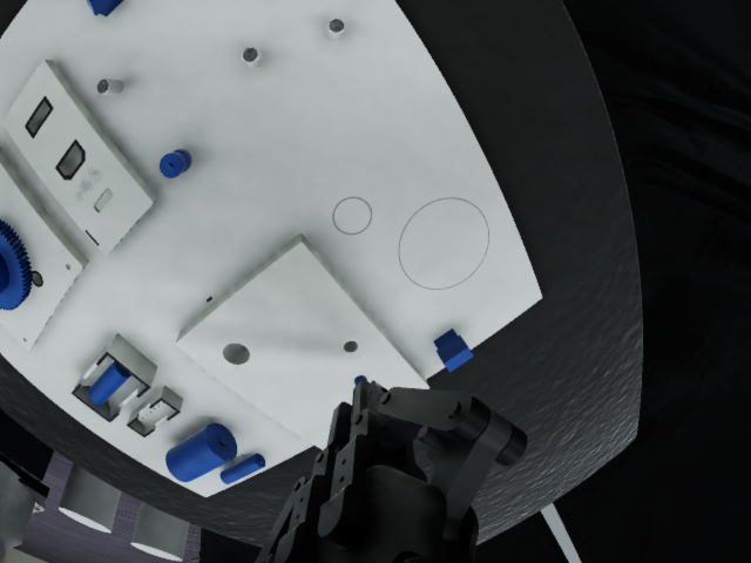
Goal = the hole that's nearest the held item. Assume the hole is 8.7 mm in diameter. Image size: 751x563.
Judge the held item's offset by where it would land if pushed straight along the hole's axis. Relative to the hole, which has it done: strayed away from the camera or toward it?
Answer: away
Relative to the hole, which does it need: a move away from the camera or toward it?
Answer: toward
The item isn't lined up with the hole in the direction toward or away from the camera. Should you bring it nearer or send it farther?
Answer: Nearer
